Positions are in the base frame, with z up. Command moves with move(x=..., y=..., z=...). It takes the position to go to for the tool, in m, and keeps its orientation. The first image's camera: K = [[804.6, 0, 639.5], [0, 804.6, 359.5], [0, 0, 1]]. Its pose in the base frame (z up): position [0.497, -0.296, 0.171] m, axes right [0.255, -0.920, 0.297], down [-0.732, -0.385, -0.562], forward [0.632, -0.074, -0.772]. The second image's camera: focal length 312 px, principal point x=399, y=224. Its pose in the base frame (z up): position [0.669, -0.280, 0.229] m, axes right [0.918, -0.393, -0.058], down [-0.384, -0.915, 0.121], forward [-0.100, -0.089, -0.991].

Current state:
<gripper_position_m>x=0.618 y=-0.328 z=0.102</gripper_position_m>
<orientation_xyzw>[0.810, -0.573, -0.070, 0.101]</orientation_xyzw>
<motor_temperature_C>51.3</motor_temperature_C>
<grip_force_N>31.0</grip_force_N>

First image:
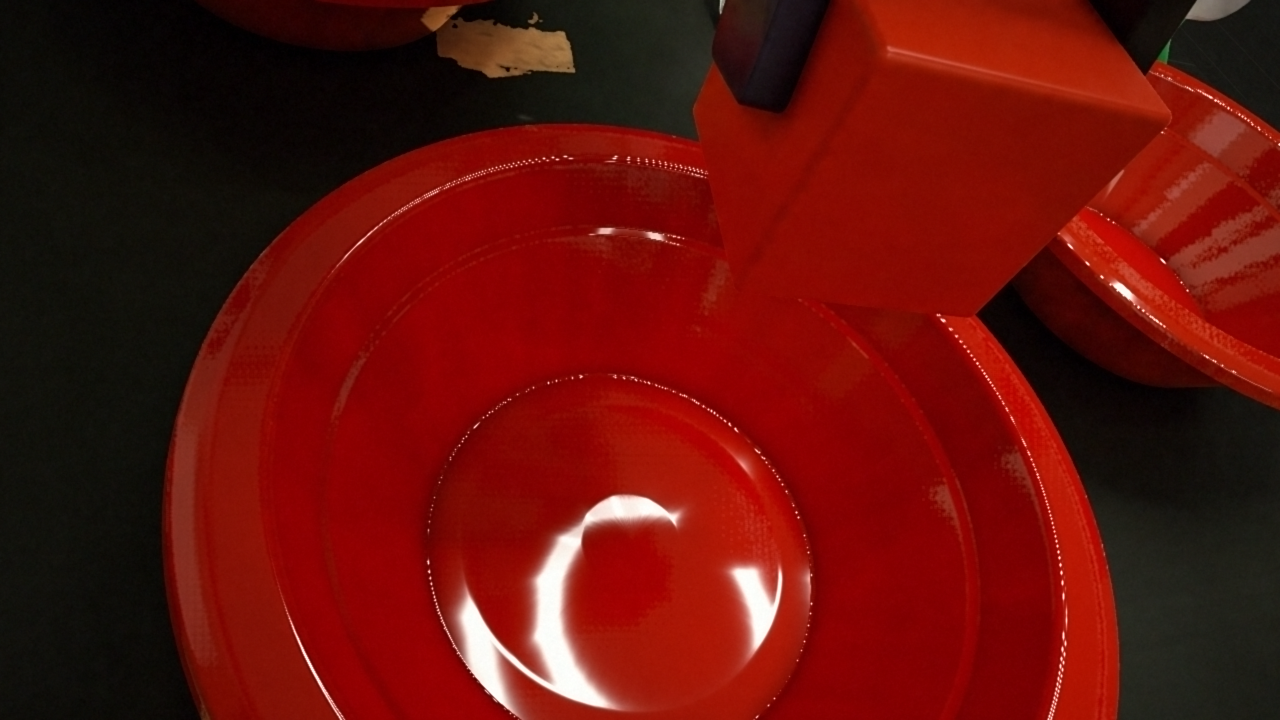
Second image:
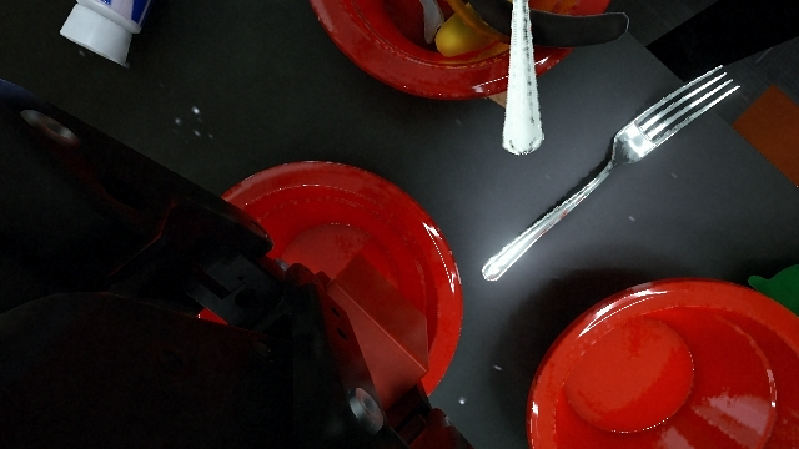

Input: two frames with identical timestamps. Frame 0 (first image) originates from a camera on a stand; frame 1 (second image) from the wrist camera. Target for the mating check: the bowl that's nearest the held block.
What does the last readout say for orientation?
[0.810, -0.573, -0.070, 0.101]

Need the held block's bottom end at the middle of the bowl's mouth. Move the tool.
move(x=0.583, y=-0.324, z=0.071)
